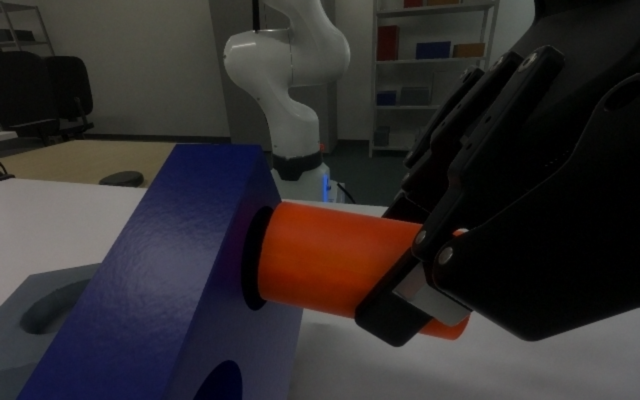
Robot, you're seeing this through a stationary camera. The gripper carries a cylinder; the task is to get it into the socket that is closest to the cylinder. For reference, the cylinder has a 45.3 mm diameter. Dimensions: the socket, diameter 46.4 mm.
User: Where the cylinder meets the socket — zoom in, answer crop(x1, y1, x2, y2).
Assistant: crop(200, 130, 430, 360)
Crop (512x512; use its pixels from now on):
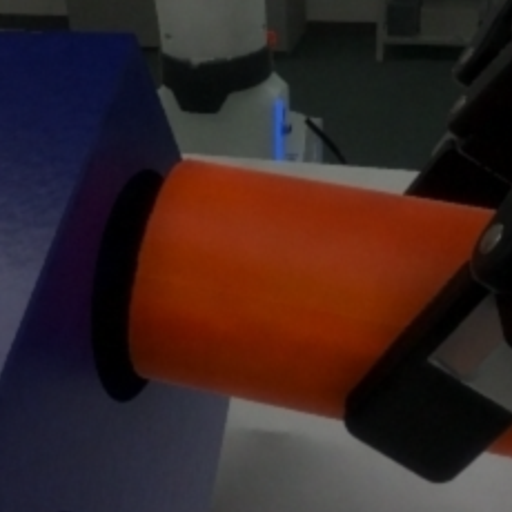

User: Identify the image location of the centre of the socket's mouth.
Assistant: [142, 282]

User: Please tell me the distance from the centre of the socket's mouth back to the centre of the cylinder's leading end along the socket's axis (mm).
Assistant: 4

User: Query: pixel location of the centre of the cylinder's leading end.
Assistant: [168, 265]

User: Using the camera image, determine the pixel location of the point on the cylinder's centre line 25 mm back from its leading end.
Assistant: [285, 287]

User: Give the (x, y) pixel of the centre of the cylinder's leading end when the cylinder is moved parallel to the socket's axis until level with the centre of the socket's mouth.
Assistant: [150, 263]

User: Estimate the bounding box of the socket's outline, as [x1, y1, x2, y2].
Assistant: [91, 169, 179, 402]

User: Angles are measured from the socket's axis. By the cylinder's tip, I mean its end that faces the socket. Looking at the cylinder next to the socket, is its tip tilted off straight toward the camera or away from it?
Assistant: Its tip is tilted off toward the camera.

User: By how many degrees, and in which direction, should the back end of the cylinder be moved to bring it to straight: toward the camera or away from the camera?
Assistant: 4°, toward the camera

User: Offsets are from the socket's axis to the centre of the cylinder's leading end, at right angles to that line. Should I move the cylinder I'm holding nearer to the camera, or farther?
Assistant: I should move it nearer.

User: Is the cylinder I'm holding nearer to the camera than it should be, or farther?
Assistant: It's farther than it should be.

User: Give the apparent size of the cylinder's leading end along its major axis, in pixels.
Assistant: 224

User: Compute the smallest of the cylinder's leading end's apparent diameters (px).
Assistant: 56

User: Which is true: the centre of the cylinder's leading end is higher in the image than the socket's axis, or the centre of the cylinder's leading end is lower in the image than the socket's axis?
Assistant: Higher

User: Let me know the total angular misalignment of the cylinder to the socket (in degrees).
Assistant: 7
